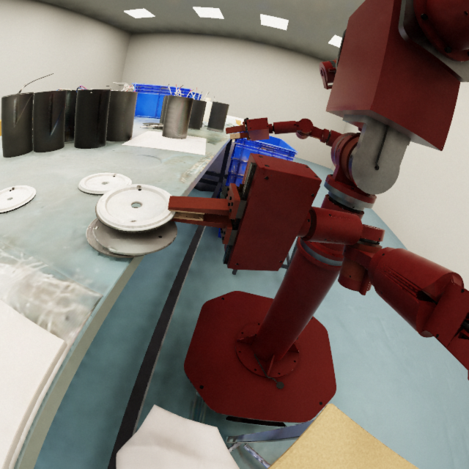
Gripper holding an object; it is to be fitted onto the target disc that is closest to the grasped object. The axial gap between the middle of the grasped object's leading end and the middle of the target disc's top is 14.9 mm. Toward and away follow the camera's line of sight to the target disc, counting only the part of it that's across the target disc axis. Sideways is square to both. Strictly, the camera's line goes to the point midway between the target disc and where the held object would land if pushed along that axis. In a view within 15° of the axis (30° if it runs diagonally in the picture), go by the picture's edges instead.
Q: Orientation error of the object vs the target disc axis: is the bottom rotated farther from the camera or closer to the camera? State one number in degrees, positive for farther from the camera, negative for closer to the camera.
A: 7
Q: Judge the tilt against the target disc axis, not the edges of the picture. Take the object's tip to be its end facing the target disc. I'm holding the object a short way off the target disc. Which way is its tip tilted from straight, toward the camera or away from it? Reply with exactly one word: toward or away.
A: away
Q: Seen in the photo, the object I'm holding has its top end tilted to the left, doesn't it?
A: Yes
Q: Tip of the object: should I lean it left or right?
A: Left.
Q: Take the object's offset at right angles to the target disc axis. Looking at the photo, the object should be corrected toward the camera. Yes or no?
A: Yes
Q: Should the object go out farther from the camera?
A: No
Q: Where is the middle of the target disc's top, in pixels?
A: (135, 226)
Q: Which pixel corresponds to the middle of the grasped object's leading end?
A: (136, 206)
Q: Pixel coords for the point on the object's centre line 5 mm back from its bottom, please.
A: (136, 202)
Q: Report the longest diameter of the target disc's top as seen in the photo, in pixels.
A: 84 px
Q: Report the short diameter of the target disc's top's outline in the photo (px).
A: 46 px
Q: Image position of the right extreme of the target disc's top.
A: (177, 226)
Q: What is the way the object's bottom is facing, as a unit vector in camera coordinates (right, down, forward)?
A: [-0.23, 0.76, 0.60]
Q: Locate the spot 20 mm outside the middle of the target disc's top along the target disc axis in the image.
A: (135, 209)
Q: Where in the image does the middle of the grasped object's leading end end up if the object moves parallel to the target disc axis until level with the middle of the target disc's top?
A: (135, 217)
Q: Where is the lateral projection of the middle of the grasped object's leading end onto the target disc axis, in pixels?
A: (135, 214)
